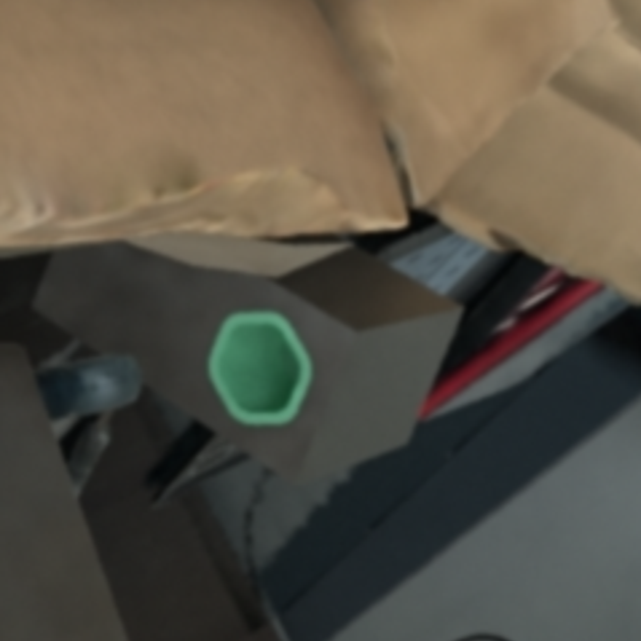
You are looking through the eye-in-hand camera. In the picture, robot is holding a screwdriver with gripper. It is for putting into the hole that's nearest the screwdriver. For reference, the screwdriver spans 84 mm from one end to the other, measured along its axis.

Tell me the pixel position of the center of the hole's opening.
[259, 367]
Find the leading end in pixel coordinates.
[130, 377]
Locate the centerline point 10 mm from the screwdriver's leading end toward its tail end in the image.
[57, 392]
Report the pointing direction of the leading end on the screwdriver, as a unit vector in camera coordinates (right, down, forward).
[0.58, 0.10, 0.81]
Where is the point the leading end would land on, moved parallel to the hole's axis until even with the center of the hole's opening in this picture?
[290, 341]
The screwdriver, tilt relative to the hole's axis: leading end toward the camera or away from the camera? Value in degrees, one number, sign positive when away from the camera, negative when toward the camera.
-6
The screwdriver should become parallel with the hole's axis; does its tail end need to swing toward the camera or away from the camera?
toward
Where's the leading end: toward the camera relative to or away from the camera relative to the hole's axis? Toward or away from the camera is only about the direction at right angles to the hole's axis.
toward
